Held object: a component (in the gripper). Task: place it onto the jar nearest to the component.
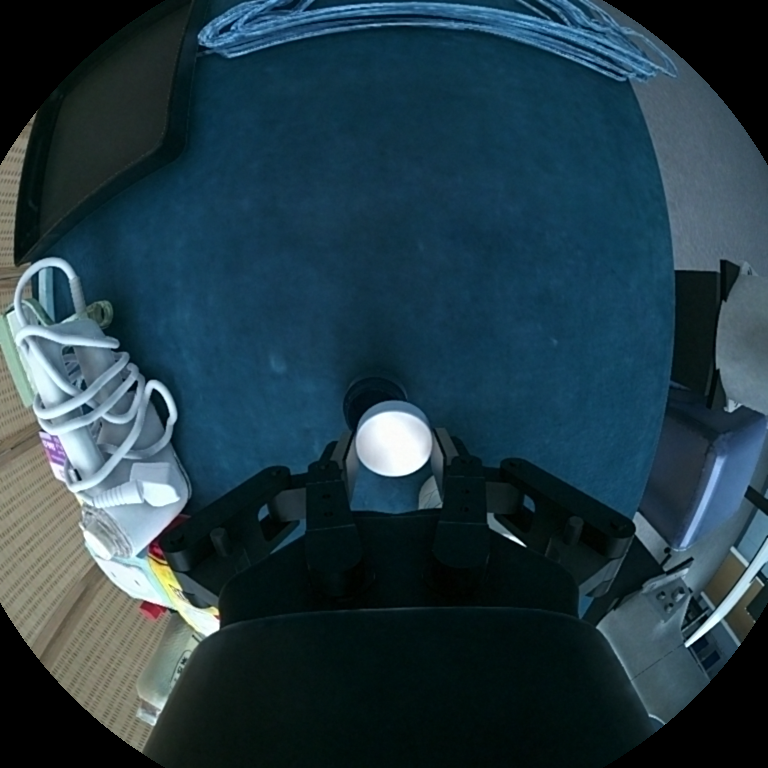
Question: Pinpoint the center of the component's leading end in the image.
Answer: [393, 434]
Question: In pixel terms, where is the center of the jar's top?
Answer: [374, 415]
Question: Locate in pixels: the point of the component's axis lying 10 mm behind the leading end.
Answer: [394, 443]
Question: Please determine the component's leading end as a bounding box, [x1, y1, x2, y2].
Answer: [357, 400, 430, 464]
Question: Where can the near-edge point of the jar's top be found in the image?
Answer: [375, 386]
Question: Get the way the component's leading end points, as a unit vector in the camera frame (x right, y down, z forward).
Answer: [0.01, -0.35, 0.94]
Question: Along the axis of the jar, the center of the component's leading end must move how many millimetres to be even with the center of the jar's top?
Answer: 20 mm
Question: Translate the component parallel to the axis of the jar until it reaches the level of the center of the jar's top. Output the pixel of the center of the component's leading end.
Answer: [393, 419]
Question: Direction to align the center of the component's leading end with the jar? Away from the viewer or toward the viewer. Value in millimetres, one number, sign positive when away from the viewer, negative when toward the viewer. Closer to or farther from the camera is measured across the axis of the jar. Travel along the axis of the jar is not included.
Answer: -2
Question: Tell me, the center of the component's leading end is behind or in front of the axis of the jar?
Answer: Behind
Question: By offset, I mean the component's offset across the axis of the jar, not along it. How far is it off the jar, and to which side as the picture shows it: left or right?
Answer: 12 mm to the right
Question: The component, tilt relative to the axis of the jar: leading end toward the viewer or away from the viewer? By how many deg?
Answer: 3.8° toward
